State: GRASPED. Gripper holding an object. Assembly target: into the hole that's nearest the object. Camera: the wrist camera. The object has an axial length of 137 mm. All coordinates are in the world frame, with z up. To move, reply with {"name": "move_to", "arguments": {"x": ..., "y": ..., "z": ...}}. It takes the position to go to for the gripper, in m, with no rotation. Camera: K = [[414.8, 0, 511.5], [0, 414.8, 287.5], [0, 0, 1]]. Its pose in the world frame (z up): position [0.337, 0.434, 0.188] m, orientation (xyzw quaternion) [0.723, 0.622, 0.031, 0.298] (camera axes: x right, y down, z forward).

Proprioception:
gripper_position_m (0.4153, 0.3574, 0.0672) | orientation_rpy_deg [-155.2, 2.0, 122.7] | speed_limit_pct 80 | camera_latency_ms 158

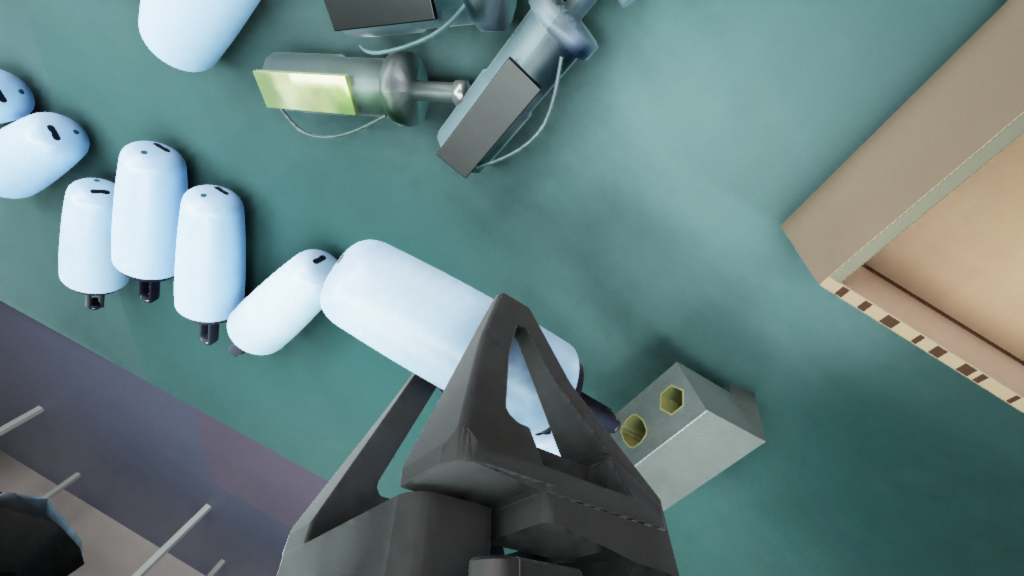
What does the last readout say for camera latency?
158 ms
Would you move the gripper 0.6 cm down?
{"name": "move_to", "arguments": {"x": 0.4153, "y": 0.3574, "z": 0.0612}}
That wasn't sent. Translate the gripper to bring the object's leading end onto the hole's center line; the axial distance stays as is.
{"name": "move_to", "arguments": {"x": 0.4148, "y": 0.3565, "z": 0.0649}}
